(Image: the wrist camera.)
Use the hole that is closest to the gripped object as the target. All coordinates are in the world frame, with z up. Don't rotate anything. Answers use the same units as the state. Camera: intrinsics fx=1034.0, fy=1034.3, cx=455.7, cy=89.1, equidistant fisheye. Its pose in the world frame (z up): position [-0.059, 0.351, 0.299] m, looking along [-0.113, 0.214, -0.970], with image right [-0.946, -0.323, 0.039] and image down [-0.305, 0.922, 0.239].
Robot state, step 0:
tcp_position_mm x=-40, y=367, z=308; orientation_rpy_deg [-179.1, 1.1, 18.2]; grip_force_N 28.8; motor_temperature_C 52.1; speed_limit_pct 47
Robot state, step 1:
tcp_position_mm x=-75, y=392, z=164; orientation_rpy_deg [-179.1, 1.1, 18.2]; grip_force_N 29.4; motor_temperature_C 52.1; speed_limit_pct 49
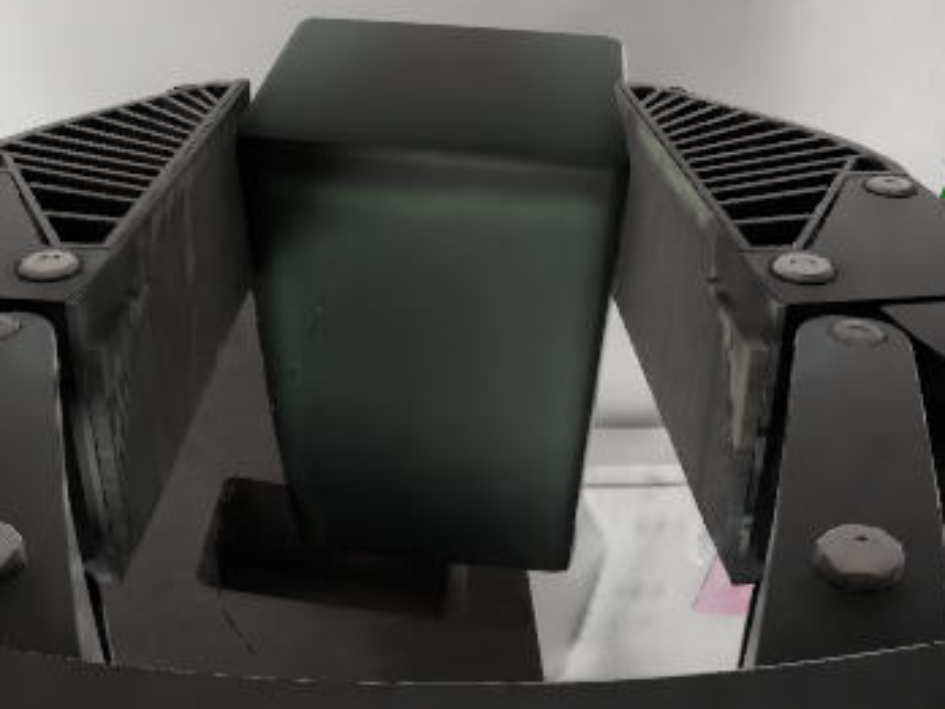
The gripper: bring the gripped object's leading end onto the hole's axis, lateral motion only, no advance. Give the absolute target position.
x=-58, y=395, z=160
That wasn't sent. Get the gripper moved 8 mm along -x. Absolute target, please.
x=-83, y=392, z=164
